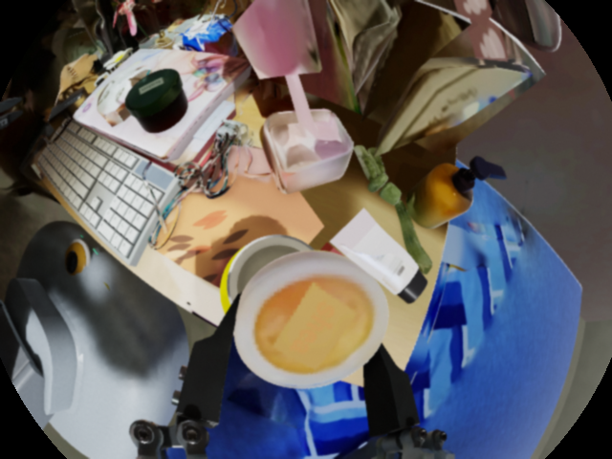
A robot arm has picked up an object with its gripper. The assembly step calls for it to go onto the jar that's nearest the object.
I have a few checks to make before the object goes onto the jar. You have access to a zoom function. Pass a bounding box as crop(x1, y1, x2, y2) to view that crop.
crop(160, 190, 410, 440)
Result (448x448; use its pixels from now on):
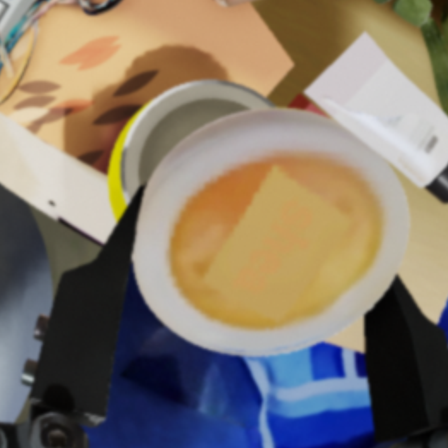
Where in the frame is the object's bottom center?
(268,230)
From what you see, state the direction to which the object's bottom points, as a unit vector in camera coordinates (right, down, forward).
[-0.18, -0.17, 0.97]
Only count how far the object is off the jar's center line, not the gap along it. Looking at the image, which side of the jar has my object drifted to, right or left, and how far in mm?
Right, 15.9 mm
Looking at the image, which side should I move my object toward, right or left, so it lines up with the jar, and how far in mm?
Left, 15.9 mm
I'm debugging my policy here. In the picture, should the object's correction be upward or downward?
Upward
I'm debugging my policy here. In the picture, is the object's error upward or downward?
Downward
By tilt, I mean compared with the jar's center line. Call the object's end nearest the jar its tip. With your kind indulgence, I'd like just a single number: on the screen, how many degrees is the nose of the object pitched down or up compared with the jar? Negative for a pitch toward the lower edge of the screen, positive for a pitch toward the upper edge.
+25.5°
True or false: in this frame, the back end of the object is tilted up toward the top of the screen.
False
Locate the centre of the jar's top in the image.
(211,170)
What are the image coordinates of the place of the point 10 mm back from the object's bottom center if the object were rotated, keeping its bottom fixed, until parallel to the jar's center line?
(272,234)
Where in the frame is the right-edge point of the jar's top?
(304,171)
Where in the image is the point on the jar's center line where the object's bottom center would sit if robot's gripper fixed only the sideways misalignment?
(209,167)
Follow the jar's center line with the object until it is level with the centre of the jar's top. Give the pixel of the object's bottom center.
(259,222)
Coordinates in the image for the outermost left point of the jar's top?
(119,166)
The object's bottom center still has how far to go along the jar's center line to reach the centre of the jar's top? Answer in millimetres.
Hard to tell when looking along the axis: probably 23 to 37 mm. A side view would settle it.
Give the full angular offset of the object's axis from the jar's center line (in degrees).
26.2 degrees
